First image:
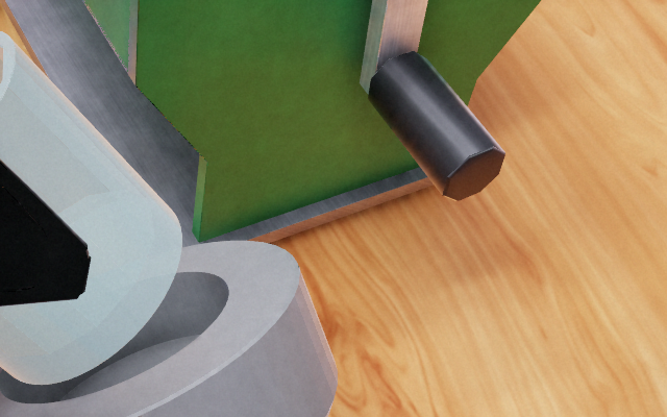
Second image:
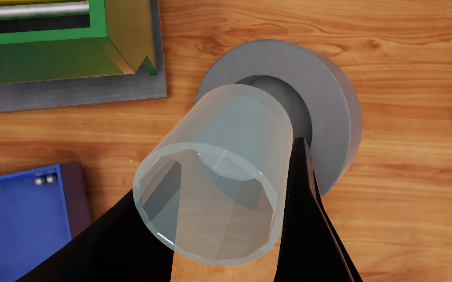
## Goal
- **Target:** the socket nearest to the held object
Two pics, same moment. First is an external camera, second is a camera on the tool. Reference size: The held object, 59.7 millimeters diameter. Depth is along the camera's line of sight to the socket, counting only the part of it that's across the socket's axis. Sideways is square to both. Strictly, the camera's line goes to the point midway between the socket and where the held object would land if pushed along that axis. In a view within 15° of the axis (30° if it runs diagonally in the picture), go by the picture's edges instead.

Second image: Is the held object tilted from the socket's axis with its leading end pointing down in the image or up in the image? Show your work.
Leading end at (239, 134)
50 mm back along its center line: (215, 186)
If it were straight, that would be at (179, 149)
The difference has a component of 44.0 px down in the image
At about 2.32 px/mm, that's 44.0 / 2.32 = 19.0 mm
Its tail end leans asin(19.0 / 50) = 22° that way, so its leading end points up in the image
Final answer: up
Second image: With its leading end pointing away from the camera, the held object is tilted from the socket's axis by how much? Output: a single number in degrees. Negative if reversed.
12
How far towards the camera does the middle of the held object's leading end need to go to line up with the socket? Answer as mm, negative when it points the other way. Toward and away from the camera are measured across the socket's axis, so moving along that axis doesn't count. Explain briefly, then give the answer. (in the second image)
The second image: leading end at (239, 134), socket at (258, 130)
The first image: leading end at (88, 286), socket at (114, 332)
Let g be the gap along the axis, d the offset away from the second image's camera, and s the offset downward in the second image
s ≈ -0.2 mm
In the second image it looks 11.2 mm out along the axis: 0.48 g + 0.88 d = 11.2
In the first image it looks 13.9 mm out along the axis: 0.93 g + 0.35 d - 0.09 s = 13.9
Solving: g = 12.8 mm, d = 5.8 mm
Final answer: 5.8
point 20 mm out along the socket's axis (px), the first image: (84, 266)
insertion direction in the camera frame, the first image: [0.32, 0.89, 0.33]
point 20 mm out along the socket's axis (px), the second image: (241, 134)
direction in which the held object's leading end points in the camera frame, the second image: [0.25, -0.46, 0.85]
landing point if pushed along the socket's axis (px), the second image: (250, 131)
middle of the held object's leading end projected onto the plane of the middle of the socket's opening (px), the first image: (107, 327)
